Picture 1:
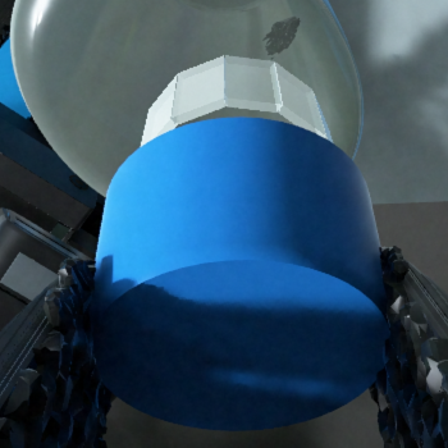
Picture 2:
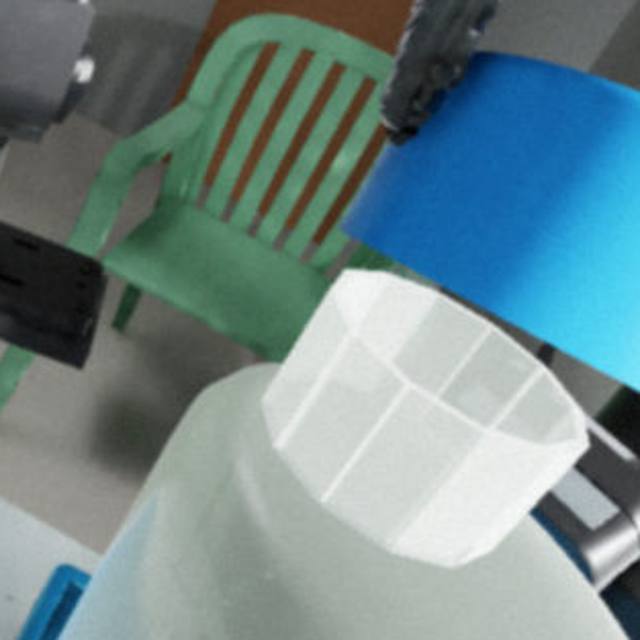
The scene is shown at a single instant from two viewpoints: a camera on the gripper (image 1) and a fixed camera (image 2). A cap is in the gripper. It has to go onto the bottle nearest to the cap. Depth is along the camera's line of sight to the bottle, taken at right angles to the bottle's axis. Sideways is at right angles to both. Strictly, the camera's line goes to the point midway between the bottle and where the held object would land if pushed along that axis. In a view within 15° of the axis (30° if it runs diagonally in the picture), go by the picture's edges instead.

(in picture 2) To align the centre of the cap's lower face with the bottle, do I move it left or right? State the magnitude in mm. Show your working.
Leading end at [490, 310], bottle at [456, 350]
Gap along the axis ≈ 6.2 mm
Pushed straight on, it lands at [458, 352]
Its miss has a component of 2.3 px right
Scale that way ≈ 9.25 px/mm
Offset = 2.3 / 9.25 = 0.2 mm
Answer: Left, 0.2 mm

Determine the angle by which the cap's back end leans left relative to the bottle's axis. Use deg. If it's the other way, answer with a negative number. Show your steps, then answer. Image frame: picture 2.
Leading end at [490, 310]
20 mm back along its center line: [593, 147]
If it were straight, that would be at [611, 151]
The difference has a component of 16.6 px left
At about 10.54 px/mm, that's 16.6 / 10.54 = 1.6 mm
Its back end leans asin(1.6 / 20) = 5° that way, so its leading end points right
Answer: 5

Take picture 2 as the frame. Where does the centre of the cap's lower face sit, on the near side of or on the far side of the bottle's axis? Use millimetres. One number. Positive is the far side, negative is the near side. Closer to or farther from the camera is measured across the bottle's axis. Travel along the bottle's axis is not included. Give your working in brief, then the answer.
Picture 2: leading end at [490, 310], bottle at [456, 350]
Picture 1: leading end at [238, 216], bottle at [238, 195]
Let g be the gap along the axis, d the offset away from picture 2's camera, and s the offset to the right in picture 2
s ≈ 0.3 mm
In picture 2 it looks 5.7 mm out along the axis: 0.94 g + 0.34 d = 5.7
In picture 1 it looks 2.9 mm out along the axis: 0.52 g + 0.81 d - 0.28 s = 2.9
Solving: g = 6.2 mm, d = -0.3 mm
Answer: -0.3

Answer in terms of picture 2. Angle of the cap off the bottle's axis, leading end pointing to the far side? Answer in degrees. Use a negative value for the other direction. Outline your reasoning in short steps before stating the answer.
If it were straight, the cap would be seen about 74° from end-on
It's seen about 90° from end-on
Its back end leans 90 - 74 = 16° to the far side, so its leading end points to the near side
Answer: -16
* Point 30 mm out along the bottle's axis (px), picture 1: [244, 335]
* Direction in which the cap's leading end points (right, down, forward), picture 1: [-0.02, -0.58, 0.81]
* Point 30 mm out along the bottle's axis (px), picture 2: [635, 114]
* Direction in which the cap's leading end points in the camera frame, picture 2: [-0.46, 0.87, 0.19]
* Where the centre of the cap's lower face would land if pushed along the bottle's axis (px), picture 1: [237, 194]

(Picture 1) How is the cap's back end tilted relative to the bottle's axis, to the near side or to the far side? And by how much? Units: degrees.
Far side, 17°

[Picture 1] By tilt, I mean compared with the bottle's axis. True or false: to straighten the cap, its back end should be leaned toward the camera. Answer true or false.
true
